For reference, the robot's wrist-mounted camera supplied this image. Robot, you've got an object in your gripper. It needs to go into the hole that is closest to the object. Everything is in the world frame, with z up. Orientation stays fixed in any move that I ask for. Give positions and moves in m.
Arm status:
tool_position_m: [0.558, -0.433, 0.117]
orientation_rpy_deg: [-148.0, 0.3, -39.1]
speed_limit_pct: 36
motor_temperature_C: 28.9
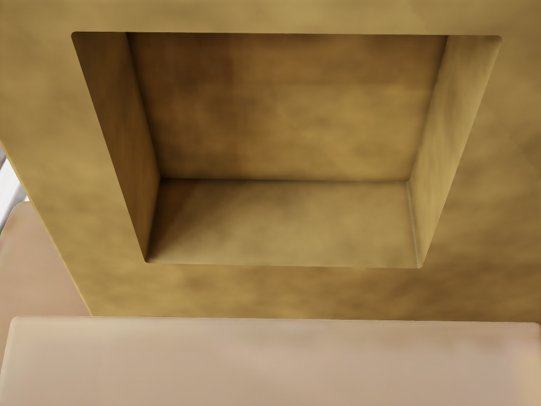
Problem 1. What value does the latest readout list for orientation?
[-148.0, 0.3, -39.1]
